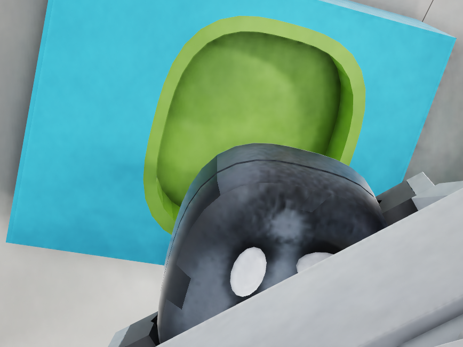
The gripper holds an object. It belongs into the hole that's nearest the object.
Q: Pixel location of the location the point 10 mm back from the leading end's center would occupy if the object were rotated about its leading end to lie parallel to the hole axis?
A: (274, 271)
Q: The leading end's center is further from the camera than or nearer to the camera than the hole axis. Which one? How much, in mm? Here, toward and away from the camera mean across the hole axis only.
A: 19 mm further
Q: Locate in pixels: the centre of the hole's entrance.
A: (255, 143)
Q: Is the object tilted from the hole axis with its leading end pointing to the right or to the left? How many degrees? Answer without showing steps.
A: 6 deg right
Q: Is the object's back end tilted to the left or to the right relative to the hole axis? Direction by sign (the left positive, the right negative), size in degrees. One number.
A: 6
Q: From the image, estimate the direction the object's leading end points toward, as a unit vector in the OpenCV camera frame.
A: [-0.08, -0.37, 0.93]
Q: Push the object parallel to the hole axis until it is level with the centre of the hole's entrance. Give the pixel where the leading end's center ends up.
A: (251, 205)
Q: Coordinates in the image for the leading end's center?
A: (267, 252)
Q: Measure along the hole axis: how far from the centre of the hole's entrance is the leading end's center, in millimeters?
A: 29 mm
